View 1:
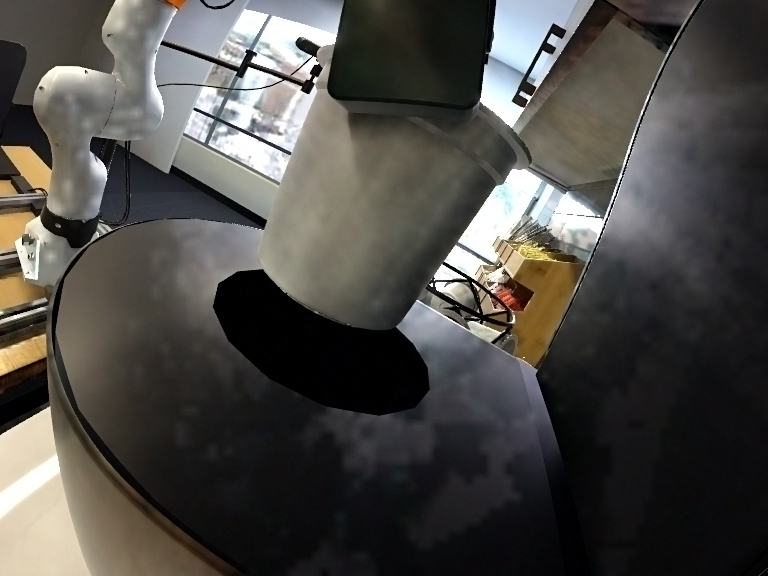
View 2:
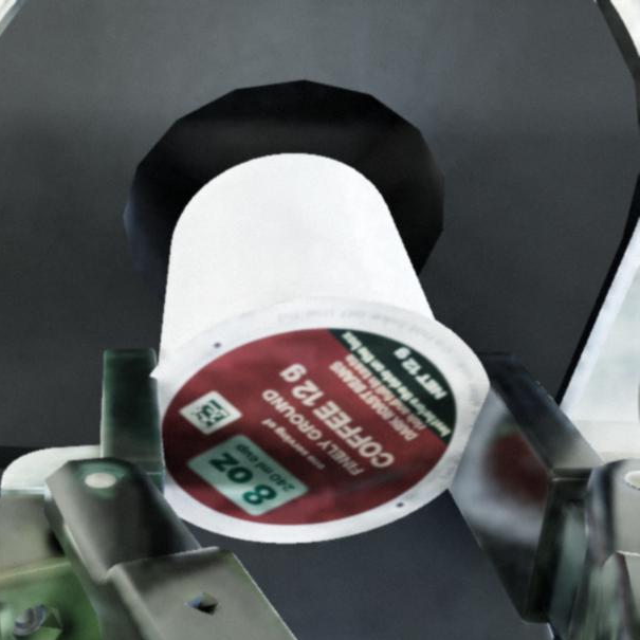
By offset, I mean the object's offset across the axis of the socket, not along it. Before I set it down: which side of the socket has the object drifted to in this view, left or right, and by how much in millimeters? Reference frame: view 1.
Left, 4.1 millimeters

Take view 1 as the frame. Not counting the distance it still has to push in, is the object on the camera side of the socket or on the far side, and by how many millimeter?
On the camera side, 0.8 mm.
